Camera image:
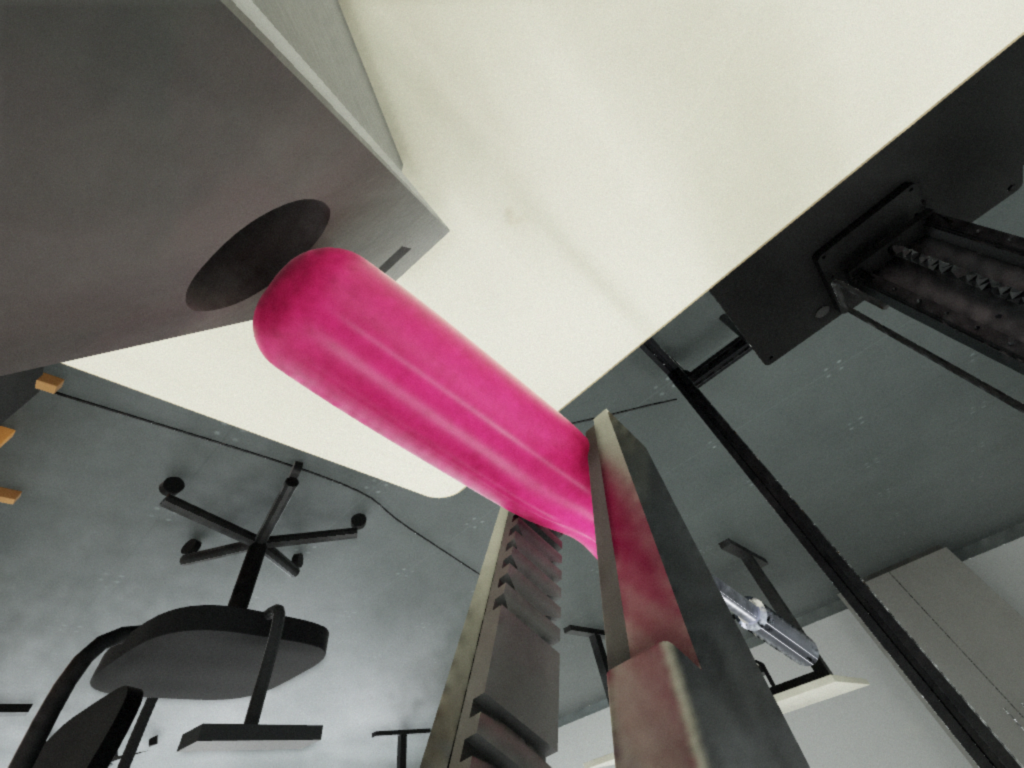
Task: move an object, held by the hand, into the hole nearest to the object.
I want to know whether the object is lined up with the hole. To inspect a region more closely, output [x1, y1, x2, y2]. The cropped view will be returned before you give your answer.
[60, 160, 630, 730]
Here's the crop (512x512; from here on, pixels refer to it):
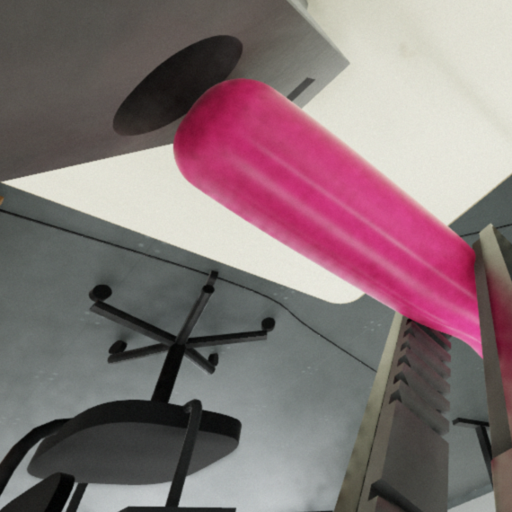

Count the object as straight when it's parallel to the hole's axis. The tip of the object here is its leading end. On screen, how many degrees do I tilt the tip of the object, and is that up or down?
11°, up

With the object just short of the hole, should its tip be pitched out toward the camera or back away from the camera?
Back away from the camera

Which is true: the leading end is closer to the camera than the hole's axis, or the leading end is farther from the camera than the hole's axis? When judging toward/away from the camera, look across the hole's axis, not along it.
farther
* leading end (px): (193, 106)
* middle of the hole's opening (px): (184, 87)
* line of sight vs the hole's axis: 72 degrees
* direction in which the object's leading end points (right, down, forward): [-0.73, -0.57, -0.37]
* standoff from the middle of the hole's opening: 1.9 mm
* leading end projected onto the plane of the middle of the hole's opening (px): (183, 97)
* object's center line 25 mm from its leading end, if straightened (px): (302, 214)
